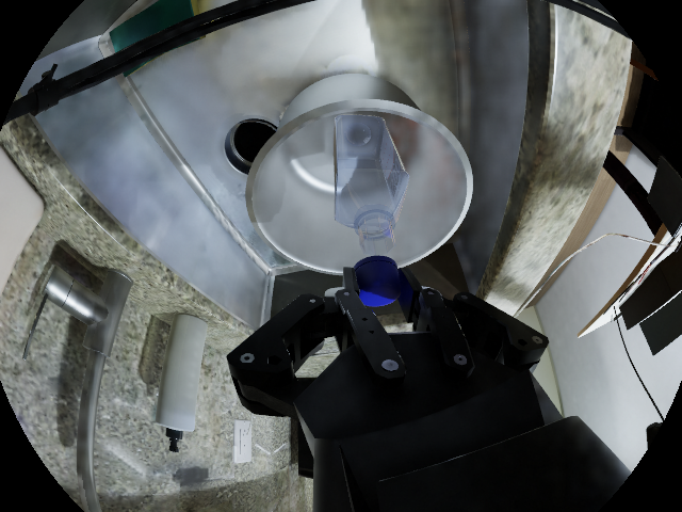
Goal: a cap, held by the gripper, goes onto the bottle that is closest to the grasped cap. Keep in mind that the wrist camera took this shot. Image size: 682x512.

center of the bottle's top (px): (378, 246)
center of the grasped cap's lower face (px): (375, 270)
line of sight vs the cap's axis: 53°
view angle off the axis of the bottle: 52°
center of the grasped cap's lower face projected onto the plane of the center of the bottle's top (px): (372, 253)
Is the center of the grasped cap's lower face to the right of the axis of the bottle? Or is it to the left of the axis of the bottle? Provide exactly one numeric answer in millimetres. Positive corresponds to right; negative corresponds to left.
-5
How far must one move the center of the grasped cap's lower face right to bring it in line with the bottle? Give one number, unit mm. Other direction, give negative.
5
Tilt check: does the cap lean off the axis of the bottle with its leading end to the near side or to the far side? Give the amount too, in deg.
4° to the far side
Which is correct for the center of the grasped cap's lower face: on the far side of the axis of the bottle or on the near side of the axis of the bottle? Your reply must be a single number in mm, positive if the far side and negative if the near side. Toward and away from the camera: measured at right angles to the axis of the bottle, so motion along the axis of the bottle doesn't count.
8
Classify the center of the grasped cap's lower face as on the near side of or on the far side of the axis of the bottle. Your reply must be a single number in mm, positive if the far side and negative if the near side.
8
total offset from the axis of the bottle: 9 mm
